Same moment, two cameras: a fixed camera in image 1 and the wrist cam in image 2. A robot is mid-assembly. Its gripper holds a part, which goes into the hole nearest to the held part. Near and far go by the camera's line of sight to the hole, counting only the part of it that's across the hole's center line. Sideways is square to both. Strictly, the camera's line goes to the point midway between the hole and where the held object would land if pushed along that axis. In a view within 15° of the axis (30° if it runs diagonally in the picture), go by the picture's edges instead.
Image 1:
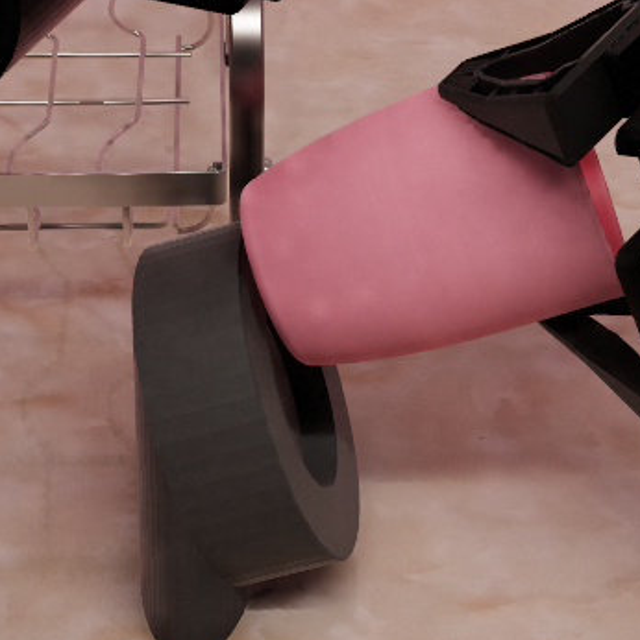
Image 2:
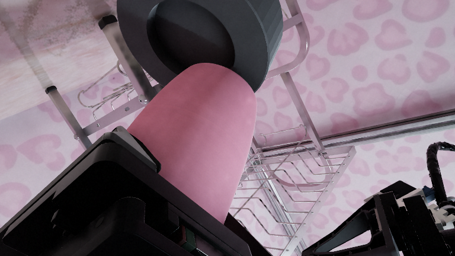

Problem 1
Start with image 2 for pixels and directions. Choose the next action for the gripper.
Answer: Tilt the part's rear end 4° toward the camera, pivoting on its leading end. Move the part 35.1 mm left and 17.2 mm toward the camera. Then push it straight in.
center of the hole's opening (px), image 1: [302, 387]
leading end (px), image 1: [271, 277]
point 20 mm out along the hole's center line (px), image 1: [364, 371]
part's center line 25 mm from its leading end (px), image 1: [348, 251]
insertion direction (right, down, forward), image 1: [-0.94, 0.24, 0.23]
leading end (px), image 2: [220, 91]
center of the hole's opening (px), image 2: [189, 45]
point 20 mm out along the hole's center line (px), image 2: [176, 63]
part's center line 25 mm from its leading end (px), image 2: [206, 117]
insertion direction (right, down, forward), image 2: [0.35, -0.72, 0.59]
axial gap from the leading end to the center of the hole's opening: 3.6 mm
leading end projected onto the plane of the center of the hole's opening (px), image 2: [222, 88]
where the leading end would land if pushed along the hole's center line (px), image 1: [260, 280]
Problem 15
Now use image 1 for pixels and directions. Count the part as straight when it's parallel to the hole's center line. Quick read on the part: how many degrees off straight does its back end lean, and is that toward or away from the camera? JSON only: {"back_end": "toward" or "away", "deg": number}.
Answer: {"back_end": "away", "deg": 2}
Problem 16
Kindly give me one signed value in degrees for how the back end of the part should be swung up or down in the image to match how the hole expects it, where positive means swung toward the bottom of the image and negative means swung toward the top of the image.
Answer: +4°
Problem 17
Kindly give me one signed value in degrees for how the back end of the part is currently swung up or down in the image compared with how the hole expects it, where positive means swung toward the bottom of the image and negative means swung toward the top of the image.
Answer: -4°
